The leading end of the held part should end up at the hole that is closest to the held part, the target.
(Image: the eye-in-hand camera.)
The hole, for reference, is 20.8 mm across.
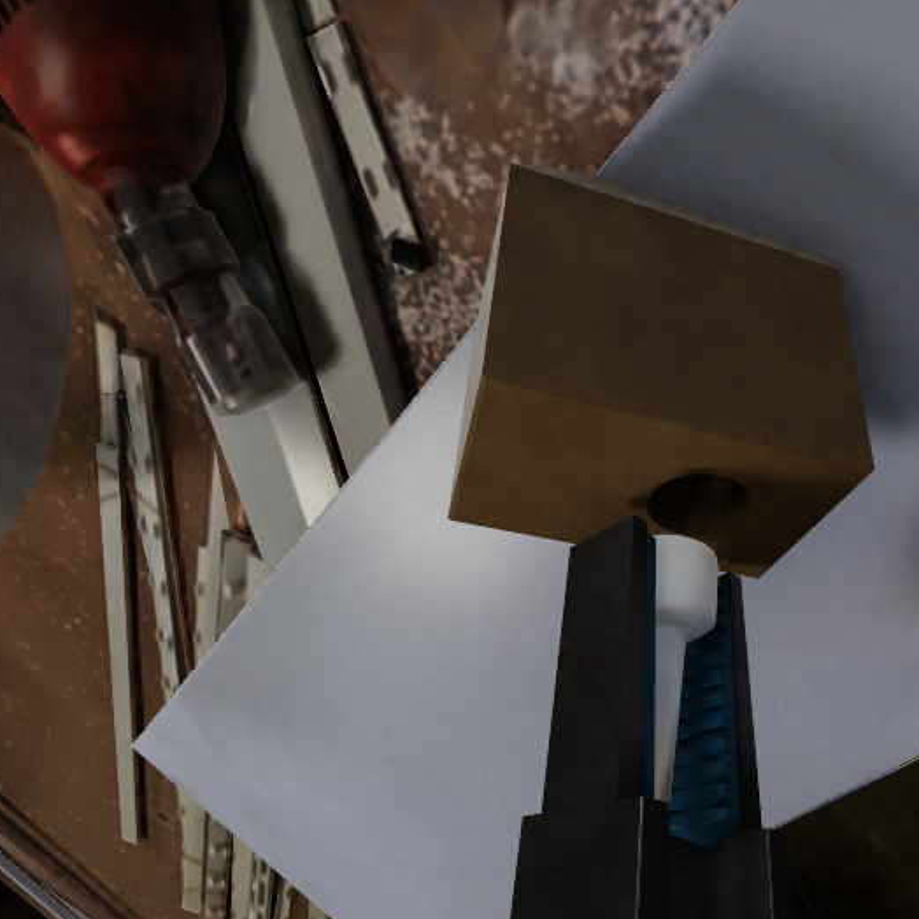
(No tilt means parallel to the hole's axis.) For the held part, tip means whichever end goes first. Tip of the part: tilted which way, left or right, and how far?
3° to the right
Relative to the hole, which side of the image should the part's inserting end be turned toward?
Left
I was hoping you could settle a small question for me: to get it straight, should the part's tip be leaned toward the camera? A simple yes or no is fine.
No
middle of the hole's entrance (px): (698, 505)
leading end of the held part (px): (667, 558)
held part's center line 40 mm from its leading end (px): (657, 765)
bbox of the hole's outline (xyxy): [646, 474, 751, 534]
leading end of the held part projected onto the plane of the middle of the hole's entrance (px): (666, 508)
